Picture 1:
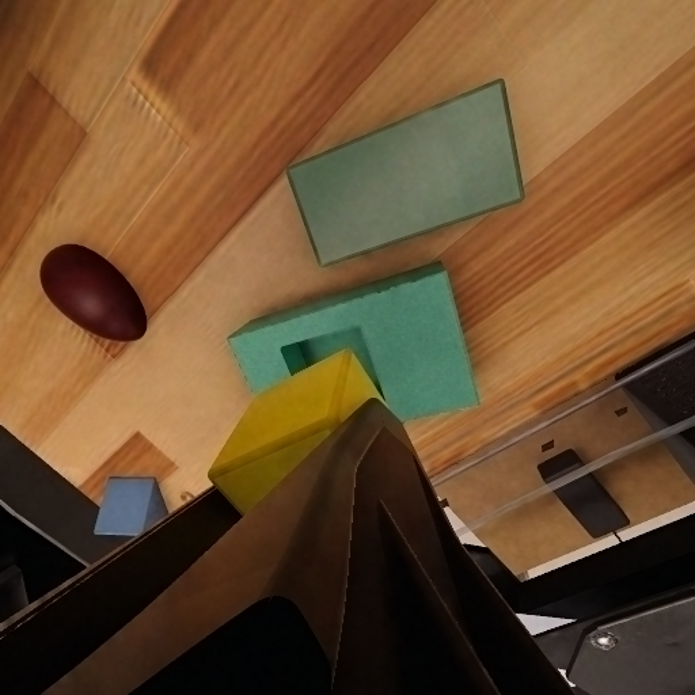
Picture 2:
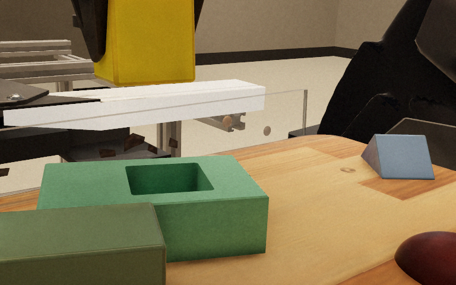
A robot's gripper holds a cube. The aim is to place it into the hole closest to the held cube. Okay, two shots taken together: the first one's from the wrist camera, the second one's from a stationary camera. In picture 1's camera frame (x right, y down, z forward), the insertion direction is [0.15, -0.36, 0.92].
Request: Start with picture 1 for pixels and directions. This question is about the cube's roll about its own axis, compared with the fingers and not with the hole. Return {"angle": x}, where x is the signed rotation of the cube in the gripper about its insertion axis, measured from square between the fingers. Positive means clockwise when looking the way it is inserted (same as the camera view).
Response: {"angle": 3}
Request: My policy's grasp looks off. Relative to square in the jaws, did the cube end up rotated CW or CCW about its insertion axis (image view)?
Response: CW
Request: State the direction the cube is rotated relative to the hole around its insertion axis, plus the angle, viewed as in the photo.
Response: counterclockwise, 12°
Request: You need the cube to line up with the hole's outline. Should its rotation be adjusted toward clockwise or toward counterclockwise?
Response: It should be adjusted toward clockwise.
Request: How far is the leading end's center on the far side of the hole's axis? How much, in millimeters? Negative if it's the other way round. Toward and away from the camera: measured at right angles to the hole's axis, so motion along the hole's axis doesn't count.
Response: -10
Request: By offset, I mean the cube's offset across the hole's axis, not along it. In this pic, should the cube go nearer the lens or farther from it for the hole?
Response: Farther
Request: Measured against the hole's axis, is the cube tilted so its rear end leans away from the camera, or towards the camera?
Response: Away
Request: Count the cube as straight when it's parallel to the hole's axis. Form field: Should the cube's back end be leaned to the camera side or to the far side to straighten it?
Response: The back end should be leaned 2° to the camera side.
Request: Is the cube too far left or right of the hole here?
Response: right
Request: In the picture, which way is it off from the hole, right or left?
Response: right
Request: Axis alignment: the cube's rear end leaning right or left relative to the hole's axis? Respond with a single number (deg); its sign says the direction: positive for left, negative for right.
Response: -4
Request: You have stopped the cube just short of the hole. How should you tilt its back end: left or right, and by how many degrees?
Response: Left, 4°
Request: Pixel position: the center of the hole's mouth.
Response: (333, 376)
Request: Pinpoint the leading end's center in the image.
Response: (332, 416)
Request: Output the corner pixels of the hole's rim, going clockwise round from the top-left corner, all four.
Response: (279, 347), (359, 324), (386, 404), (310, 421)
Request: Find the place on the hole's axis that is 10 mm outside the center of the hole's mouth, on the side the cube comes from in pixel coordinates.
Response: (327, 388)
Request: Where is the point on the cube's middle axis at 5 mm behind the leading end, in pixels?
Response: (329, 428)
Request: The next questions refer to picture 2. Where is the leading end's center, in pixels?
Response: (143, 80)
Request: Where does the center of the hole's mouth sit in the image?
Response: (167, 177)
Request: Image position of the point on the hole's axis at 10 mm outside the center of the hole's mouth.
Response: (167, 153)
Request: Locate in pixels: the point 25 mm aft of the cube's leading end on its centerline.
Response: (140, 8)
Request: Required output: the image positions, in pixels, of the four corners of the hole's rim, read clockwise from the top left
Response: (124, 166), (197, 162), (215, 190), (131, 195)
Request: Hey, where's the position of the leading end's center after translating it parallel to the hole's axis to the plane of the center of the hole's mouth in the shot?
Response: (144, 183)
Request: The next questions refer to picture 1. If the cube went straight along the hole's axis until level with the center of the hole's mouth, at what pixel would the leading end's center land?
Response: (353, 356)
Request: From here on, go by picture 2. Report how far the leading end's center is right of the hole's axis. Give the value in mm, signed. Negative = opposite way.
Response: -9
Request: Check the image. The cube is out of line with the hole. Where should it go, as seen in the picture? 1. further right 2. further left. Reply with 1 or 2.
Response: 1
